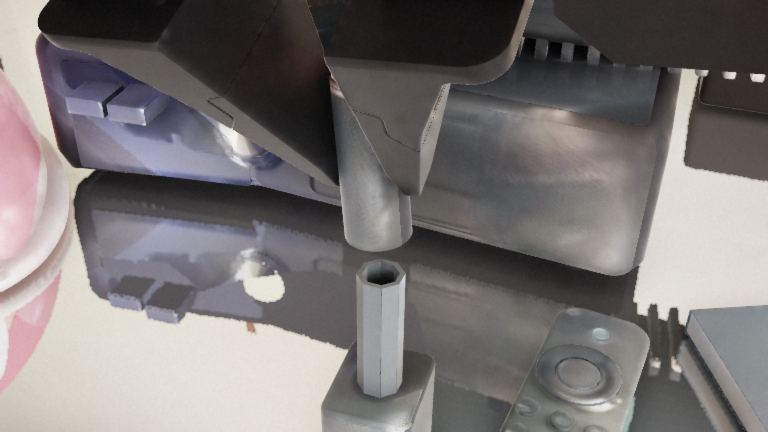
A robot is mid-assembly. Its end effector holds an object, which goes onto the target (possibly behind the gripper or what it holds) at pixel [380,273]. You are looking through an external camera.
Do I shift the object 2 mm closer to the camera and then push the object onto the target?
Not yet. That move goes the wrong way. Tilt the object's top 5° right, pivoting on its bottom. Shift the object 2 mm farther from the camera. Then guide it straight on.
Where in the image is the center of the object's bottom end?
[378, 232]
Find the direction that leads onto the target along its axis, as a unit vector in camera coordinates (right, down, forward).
[-0.01, 0.83, 0.56]
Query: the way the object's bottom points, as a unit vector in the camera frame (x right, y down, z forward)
[0.07, 0.85, 0.53]
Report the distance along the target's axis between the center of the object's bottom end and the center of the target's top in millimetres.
14 mm
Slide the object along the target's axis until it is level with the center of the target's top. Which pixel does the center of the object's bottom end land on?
[378, 277]
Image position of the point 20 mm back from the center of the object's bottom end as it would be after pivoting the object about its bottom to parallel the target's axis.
[379, 164]
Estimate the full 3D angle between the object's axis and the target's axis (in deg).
5°
